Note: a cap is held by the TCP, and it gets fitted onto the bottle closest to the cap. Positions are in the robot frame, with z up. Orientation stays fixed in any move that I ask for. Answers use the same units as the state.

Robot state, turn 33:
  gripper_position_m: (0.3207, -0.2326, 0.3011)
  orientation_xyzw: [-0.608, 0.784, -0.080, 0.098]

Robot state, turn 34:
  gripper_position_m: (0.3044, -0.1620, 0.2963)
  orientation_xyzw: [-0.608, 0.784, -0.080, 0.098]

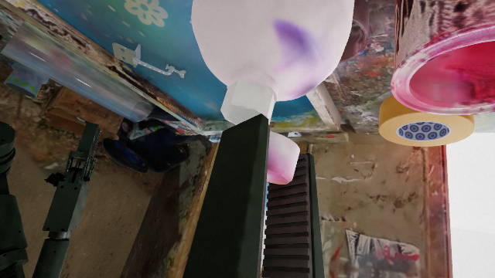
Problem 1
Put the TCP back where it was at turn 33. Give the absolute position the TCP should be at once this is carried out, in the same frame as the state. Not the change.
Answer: (0.3207, -0.2326, 0.3011)
